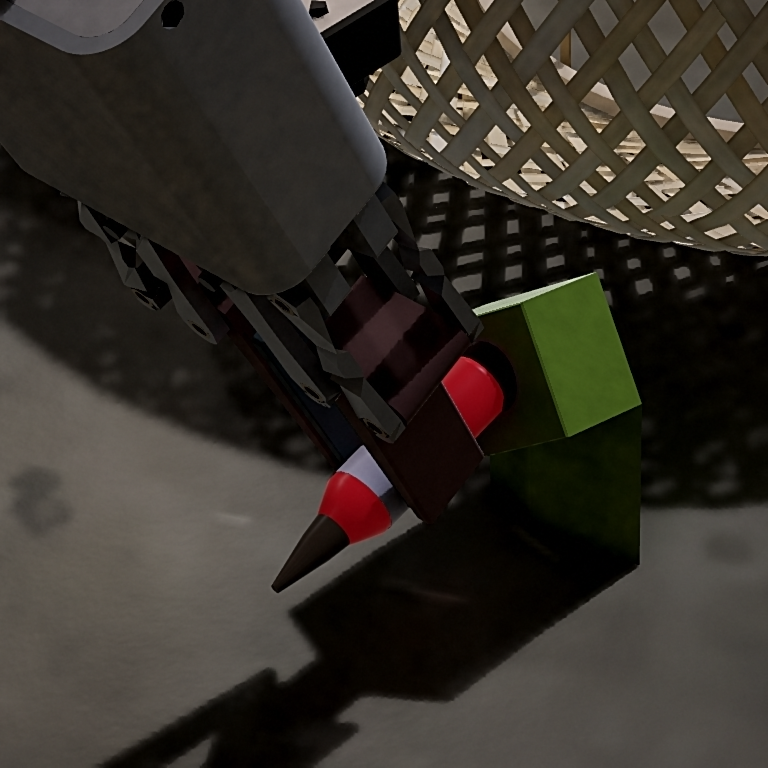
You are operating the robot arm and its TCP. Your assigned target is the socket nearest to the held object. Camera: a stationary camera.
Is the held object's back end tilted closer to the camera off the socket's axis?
No

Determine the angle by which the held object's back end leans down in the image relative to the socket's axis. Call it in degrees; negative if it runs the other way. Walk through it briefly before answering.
Leading end at [479, 380]
50 mm back along its center line: [339, 523]
If it were straight, that would be at [331, 443]
The difference has a component of 78.1 px down in the image
At about 4.43 px/mm, that's 78.1 / 4.43 = 17.6 mm
Its back end leans asin(17.6 / 50) = 21° that way, so its leading end points up in the image
Final answer: 21

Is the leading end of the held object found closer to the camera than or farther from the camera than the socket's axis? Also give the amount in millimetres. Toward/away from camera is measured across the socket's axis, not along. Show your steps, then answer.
Leading end at [479, 380], socket at [487, 378]
Gap along the axis ≈ 3.4 mm
Pushed straight in, it lands at [488, 376]
Its miss has a component of 1.9 px closer to the camera
Scale that way ≈ 2.97 px/mm
Offset = 1.9 / 2.97 = 0.6 mm
Final answer: Closer, 0.6 mm
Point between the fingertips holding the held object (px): [404, 456]
